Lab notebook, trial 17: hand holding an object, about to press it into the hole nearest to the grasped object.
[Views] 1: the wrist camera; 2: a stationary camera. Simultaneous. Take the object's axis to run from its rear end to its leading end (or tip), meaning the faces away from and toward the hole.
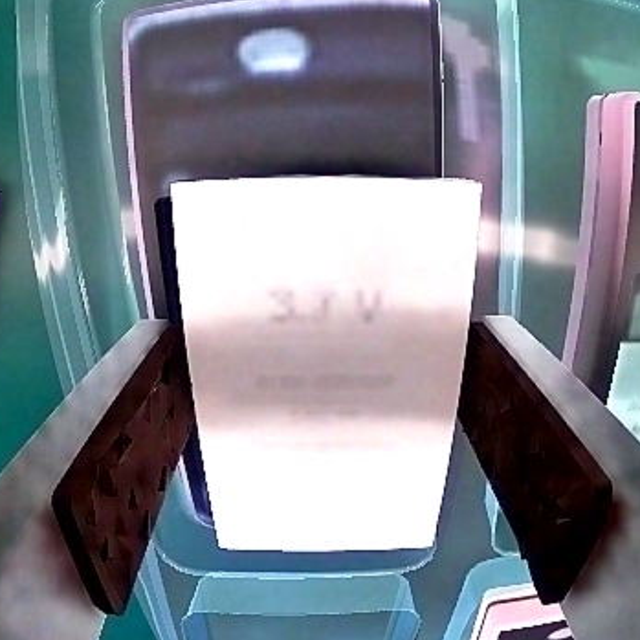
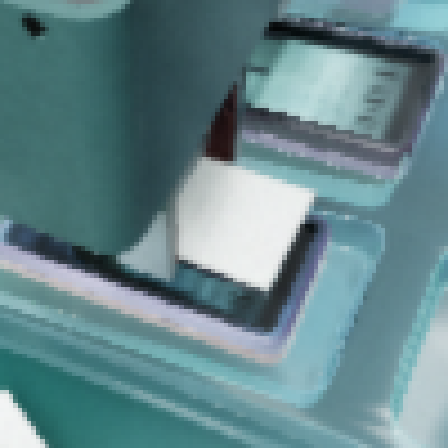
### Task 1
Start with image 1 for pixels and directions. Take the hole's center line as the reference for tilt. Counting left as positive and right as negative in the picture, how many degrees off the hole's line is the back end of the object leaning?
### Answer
-2°
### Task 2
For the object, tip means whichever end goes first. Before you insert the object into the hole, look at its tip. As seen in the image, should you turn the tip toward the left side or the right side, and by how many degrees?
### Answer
The right side, 2 degrees
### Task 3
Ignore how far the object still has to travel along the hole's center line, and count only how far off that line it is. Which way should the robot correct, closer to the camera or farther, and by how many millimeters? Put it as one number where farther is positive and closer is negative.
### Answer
+3.9 mm
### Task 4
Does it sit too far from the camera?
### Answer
No.
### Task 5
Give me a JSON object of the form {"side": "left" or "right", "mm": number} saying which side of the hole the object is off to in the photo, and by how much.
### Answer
{"side": "right", "mm": 5.7}
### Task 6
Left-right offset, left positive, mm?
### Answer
-5.7 mm
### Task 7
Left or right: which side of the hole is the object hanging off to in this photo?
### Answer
right
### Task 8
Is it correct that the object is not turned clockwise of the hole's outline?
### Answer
No
